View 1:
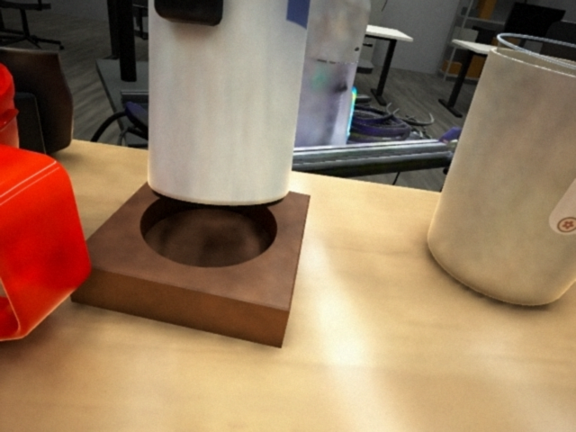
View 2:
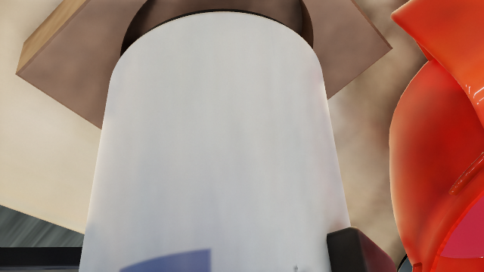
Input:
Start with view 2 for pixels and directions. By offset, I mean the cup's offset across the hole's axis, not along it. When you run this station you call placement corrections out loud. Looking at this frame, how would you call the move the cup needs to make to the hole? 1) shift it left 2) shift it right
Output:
2

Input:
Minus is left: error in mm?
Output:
-3.4 mm

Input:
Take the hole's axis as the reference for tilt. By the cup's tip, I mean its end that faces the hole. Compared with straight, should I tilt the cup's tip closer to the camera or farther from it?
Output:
Farther from the camera.

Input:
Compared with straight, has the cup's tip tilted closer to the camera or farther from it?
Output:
Closer to the camera.

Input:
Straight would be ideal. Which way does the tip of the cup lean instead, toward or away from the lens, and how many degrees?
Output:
Toward the lens, 12°

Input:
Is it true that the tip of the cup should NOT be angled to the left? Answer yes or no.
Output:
no

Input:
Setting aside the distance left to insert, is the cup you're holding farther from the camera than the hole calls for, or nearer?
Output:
Nearer

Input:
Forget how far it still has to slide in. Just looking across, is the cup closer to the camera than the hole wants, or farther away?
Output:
closer

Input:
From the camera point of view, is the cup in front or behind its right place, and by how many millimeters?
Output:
In front, 1.1 mm
